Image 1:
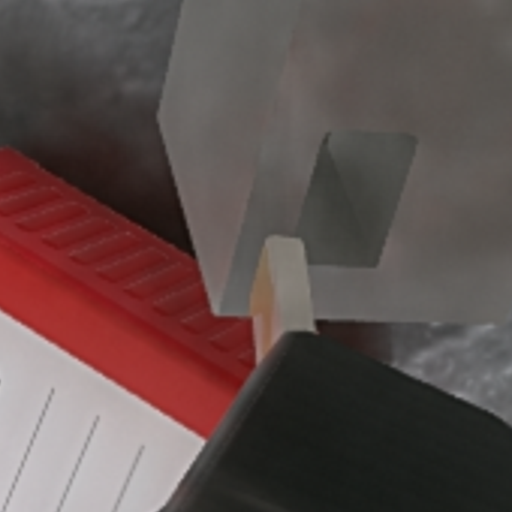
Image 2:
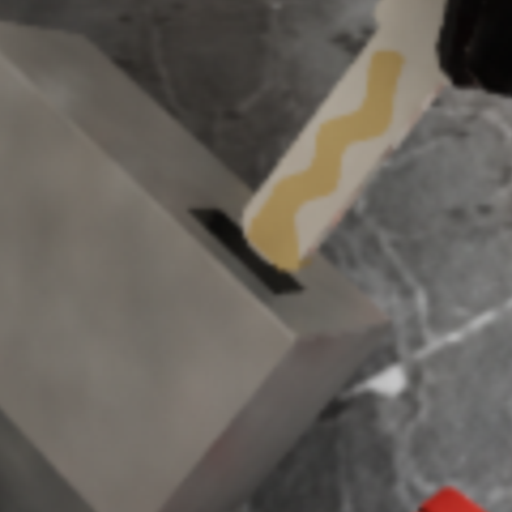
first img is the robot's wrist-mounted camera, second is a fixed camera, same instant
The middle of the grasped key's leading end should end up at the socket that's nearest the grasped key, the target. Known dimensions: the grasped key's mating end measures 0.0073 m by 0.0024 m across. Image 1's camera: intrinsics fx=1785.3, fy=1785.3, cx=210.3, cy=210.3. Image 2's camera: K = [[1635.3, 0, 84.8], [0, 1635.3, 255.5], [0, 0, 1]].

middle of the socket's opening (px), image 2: [246, 249]
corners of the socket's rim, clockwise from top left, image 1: [325, 128], [421, 134], [377, 268], [285, 264]
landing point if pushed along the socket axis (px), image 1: [266, 237]
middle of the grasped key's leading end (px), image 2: [265, 253]
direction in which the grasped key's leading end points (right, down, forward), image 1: [-0.04, -0.63, 0.78]

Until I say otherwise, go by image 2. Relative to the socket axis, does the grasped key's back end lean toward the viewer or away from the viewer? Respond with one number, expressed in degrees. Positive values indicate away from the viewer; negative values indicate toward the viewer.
-8

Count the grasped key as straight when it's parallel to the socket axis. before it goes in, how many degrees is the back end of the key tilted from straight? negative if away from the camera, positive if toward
+8°
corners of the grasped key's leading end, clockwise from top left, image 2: [232, 228], [245, 225], [299, 278], [286, 283]

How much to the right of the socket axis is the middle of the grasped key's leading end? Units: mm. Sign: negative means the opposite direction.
1.6

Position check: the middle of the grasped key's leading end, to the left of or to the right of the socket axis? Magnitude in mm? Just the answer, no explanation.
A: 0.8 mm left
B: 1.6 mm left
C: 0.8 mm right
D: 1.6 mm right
D
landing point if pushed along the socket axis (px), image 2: [247, 277]
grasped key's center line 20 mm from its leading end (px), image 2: [399, 77]
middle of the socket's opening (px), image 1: [352, 200]
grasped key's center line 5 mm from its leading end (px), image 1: [279, 309]

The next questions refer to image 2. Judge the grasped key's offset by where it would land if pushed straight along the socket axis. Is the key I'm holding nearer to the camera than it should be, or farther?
It's nearer than it should be.

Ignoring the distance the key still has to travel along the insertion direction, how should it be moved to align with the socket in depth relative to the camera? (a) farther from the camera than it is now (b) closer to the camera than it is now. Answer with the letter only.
a
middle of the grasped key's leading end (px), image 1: [274, 262]
